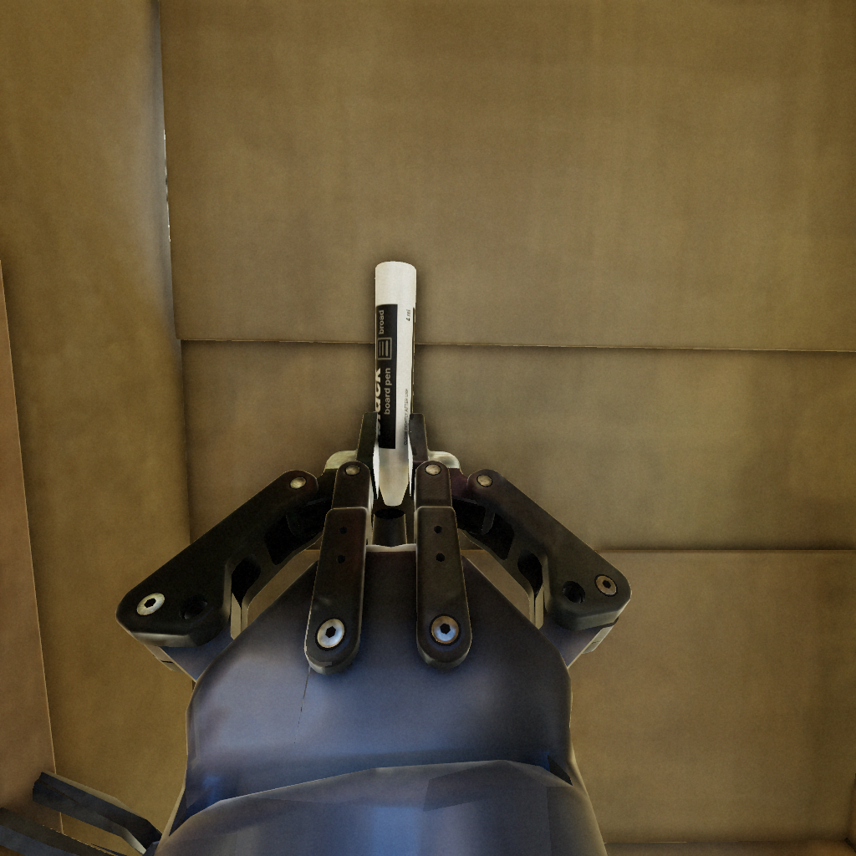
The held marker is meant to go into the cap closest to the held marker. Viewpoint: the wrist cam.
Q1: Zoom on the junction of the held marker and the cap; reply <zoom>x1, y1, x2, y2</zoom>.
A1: <zoom>320, 380, 480, 540</zoom>
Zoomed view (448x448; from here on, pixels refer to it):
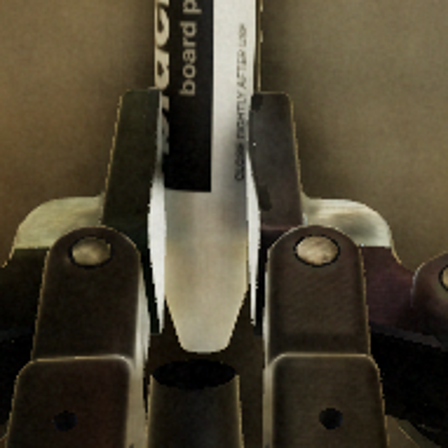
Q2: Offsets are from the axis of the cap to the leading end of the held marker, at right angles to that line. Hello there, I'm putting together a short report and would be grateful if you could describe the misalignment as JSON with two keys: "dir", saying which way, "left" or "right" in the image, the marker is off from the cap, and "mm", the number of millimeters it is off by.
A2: {"dir": "right", "mm": 1.7}
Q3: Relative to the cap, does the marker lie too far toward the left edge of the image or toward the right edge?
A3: It lies too far toward the right edge.
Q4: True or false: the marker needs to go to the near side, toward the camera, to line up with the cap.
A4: True
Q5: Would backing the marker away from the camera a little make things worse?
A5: Yes
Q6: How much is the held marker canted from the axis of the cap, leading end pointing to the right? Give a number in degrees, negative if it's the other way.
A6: 0
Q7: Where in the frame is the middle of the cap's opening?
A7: (194, 375)
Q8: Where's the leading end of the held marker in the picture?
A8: (204, 344)
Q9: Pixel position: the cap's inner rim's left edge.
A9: (151, 376)
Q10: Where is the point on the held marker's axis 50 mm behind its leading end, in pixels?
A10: (208, 57)
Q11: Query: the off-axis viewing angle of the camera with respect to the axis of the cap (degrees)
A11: 70 degrees
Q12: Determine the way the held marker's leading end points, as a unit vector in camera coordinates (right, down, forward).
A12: [-0.02, 0.99, 0.12]
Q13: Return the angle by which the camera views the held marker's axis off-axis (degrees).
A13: 71 degrees
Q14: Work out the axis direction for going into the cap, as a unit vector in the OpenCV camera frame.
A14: [-0.02, 0.99, 0.10]
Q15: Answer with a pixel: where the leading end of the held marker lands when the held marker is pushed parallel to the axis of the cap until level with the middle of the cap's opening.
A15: (204, 370)
